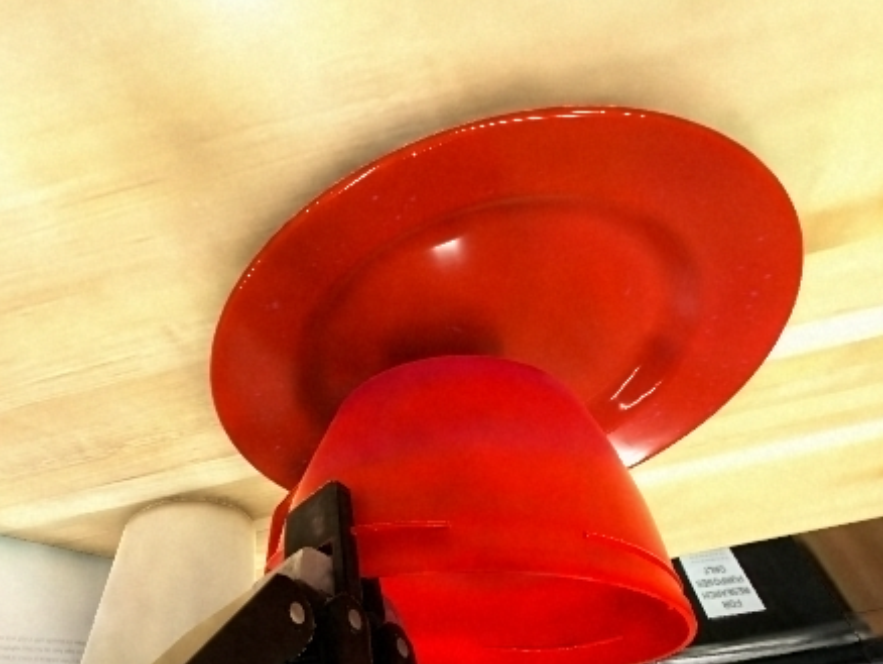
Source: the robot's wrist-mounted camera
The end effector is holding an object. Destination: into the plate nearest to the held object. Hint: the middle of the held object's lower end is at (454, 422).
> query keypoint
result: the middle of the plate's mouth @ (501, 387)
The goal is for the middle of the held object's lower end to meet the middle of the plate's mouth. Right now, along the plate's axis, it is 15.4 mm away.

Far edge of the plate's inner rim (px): (530, 500)
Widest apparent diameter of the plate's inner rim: 586 px
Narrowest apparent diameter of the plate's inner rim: 358 px
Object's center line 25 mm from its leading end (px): (457, 476)
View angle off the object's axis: 58°
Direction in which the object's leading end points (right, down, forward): [0.06, -0.73, 0.68]
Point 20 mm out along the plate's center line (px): (514, 423)
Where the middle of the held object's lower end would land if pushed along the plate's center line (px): (446, 394)
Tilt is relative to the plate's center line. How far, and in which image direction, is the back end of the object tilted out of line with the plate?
10° to the left
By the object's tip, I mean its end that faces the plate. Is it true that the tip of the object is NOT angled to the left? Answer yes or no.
yes
